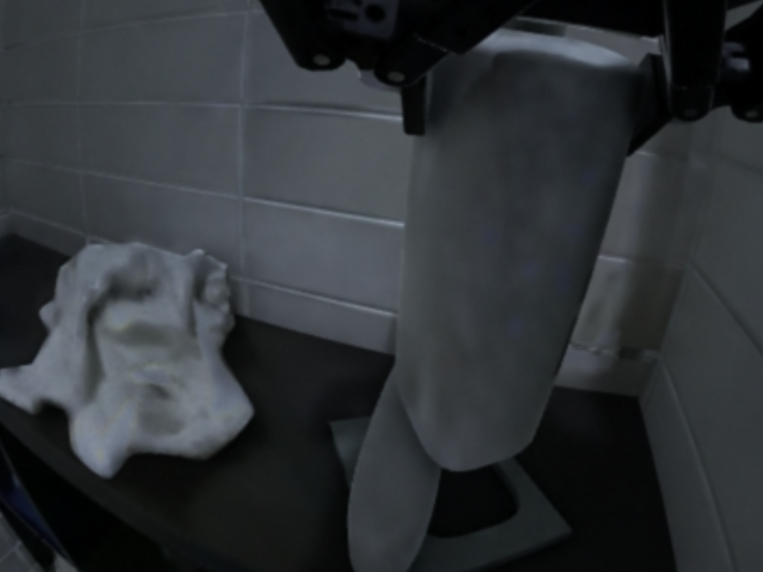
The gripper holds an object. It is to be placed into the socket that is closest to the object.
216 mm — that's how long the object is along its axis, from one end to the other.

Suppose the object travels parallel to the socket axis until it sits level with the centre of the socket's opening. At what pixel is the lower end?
(452, 454)
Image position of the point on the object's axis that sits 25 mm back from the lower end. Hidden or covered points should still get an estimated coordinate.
(466, 377)
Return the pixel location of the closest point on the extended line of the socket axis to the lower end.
(455, 428)
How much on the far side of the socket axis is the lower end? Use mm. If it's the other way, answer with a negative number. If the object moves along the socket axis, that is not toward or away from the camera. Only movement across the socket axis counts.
16.4
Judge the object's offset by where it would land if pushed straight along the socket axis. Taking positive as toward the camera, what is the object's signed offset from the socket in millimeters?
-16.4 mm
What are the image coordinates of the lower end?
(460, 409)
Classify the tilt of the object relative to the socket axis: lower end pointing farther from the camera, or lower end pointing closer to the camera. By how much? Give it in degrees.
11 degrees farther
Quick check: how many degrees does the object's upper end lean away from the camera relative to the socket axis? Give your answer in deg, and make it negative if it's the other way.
-11
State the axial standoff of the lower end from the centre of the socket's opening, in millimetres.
35.6
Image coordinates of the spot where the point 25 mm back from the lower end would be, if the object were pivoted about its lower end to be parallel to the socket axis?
(466, 371)
